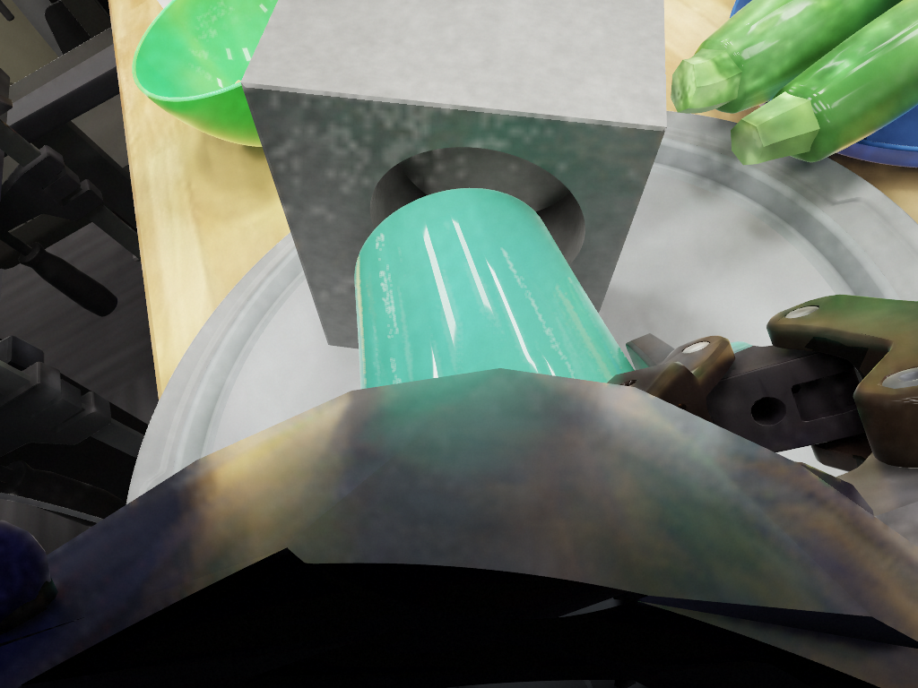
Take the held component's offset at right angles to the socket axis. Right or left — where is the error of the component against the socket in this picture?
Left
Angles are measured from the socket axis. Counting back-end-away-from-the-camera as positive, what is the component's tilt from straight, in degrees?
-8 degrees
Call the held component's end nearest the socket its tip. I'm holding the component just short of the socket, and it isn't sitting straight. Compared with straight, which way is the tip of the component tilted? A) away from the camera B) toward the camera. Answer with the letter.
A
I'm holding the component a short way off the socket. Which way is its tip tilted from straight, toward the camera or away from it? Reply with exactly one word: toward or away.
away
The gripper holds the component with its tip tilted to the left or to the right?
The tip is tilted to the left.
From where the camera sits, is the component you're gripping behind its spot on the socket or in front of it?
Behind
